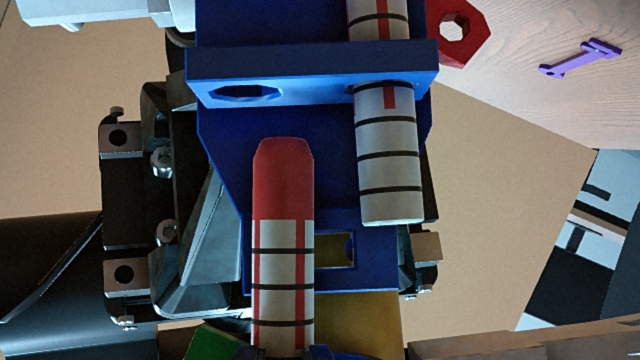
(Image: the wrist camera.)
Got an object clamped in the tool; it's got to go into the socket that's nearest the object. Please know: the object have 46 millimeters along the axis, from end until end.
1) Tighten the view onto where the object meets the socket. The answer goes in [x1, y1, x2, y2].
[100, 30, 430, 360]
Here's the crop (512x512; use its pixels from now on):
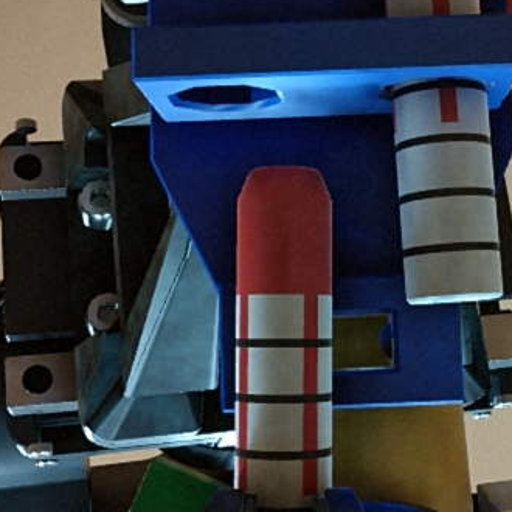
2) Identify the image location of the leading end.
(285, 170)
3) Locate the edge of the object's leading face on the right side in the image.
(325, 170)
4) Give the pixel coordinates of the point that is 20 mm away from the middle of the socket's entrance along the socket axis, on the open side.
(235, 307)
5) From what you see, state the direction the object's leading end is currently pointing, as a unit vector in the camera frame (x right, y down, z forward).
[0.00, -1.00, 0.09]
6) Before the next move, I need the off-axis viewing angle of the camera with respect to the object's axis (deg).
81.6°
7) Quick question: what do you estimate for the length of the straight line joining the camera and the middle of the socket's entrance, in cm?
10.3 cm
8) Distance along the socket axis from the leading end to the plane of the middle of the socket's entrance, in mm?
7.2 mm
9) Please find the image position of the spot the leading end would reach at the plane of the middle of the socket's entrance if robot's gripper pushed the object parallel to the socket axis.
(281, 96)
